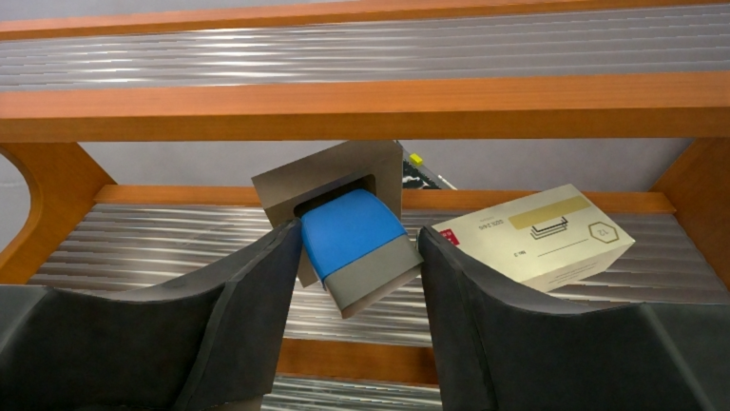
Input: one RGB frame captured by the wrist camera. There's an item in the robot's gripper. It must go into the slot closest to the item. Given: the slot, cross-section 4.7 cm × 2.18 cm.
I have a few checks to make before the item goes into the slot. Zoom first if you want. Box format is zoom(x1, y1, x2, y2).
zoom(210, 80, 420, 290)
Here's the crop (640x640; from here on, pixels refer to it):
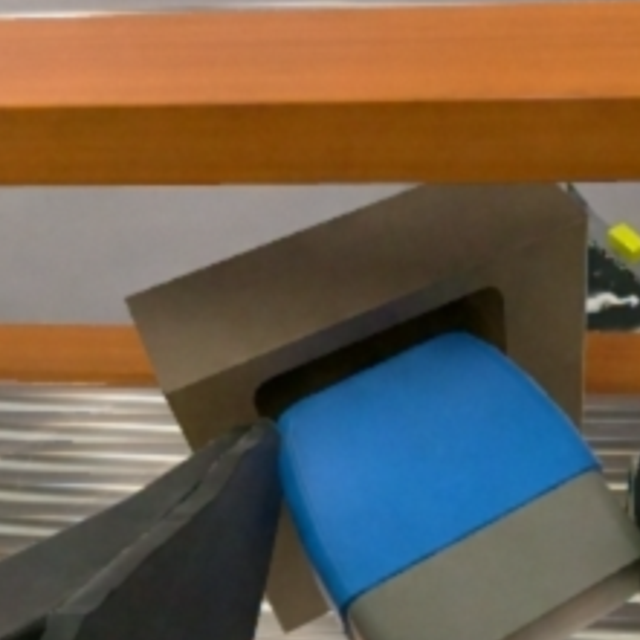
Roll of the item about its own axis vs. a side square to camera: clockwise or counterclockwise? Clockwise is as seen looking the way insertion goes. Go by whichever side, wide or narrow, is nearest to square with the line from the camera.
clockwise
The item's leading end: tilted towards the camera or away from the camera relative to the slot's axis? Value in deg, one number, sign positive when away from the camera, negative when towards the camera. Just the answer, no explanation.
-9
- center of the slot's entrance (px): [388, 374]
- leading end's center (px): [373, 392]
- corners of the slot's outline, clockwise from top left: [247, 387], [502, 279], [507, 363], [278, 466]
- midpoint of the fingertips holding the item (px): [460, 425]
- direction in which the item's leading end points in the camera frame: [-0.51, -0.72, 0.48]
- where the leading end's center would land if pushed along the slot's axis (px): [369, 385]
